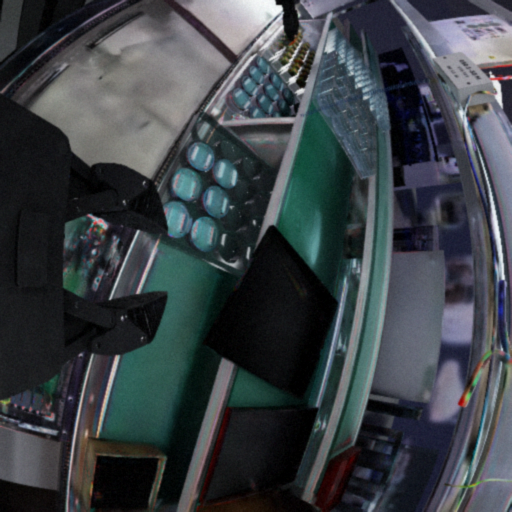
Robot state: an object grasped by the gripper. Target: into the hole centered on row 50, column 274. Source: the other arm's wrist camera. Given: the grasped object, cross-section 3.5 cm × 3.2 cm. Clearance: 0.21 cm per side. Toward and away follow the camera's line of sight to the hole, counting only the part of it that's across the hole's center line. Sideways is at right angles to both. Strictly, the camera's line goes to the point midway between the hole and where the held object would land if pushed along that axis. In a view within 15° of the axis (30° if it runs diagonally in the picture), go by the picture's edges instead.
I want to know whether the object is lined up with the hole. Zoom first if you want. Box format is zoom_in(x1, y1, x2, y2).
zoom_in(220, 0, 320, 100)
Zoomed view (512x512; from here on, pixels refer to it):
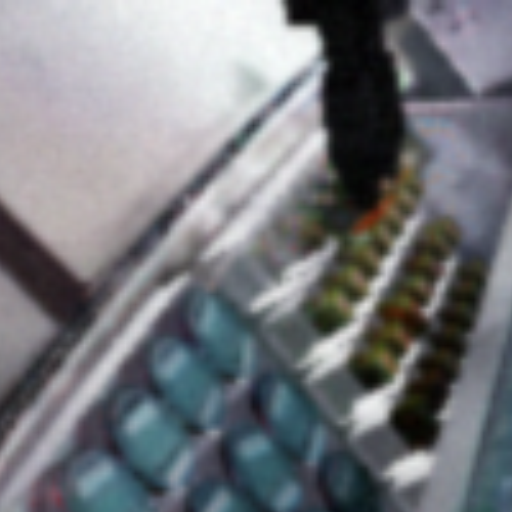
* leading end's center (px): (328, 236)
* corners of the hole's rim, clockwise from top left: (264, 227), (303, 273), (288, 295), (248, 247)
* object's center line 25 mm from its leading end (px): (354, 211)
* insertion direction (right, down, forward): [-0.73, 0.04, 0.68]
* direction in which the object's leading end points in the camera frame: [-0.55, 0.14, 0.82]
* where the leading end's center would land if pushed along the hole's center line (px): (288, 258)
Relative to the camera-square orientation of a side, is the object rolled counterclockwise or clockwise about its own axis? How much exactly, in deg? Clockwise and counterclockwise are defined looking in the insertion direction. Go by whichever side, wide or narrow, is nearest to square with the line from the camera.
Unclear from this view: probably between 52° clockwise and 8° clockwise. A closer look or another angle would help.
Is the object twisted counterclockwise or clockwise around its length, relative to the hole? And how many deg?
Unclear from this view: somewhere between 44° clockwise and 1° counterclockwise. I'd look again from closer, or from another side.
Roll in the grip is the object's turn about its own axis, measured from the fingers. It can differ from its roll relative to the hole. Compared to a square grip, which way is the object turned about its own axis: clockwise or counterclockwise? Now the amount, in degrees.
Hard to tell from this view: probably between 21° clockwise and 24° counterclockwise. I'd look again from closer, or from another side.
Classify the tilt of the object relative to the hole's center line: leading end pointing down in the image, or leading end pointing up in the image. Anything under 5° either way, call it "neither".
down
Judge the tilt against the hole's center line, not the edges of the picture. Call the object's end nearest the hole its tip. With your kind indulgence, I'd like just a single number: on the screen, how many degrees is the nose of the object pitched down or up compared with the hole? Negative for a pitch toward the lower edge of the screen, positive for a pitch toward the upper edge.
-14°
